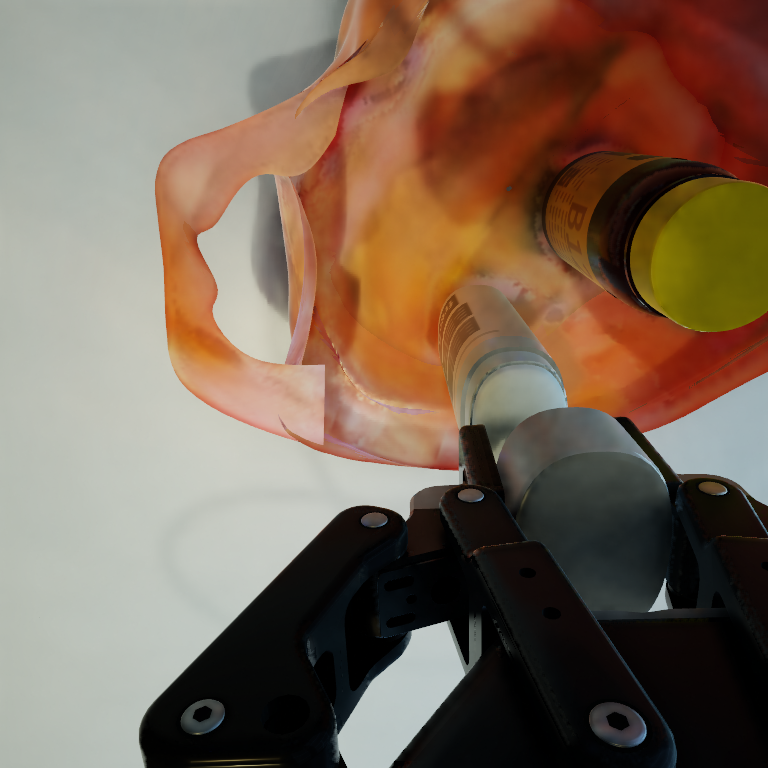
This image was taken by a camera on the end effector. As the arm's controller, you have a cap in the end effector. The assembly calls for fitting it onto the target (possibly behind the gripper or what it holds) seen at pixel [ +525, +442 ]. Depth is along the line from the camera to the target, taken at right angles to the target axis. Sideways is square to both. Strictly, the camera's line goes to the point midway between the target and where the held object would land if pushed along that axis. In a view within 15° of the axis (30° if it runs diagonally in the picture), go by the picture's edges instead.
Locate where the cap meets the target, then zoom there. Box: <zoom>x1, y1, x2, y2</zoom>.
<zoom>410, 340, 670, 600</zoom>
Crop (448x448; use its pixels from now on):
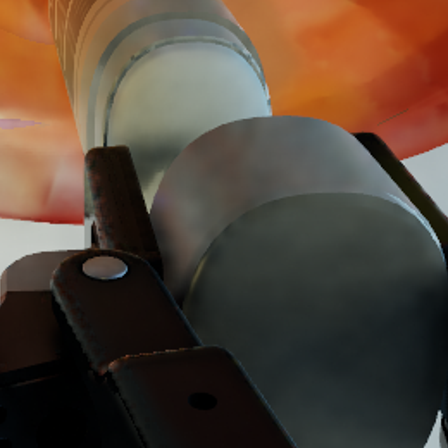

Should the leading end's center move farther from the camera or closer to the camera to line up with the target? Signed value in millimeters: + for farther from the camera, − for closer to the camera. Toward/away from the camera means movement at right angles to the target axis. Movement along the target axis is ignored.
3.1

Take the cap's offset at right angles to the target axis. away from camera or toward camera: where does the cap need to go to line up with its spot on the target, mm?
away from camera, 3.1 mm

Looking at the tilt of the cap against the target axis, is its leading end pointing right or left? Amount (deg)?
0°

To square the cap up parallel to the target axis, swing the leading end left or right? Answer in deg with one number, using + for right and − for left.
0
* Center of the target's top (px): (199, 176)
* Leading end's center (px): (264, 272)
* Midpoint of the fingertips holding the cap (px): (225, 196)
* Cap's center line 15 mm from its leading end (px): (297, 336)
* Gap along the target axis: 36.2 mm
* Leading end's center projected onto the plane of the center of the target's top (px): (204, 155)
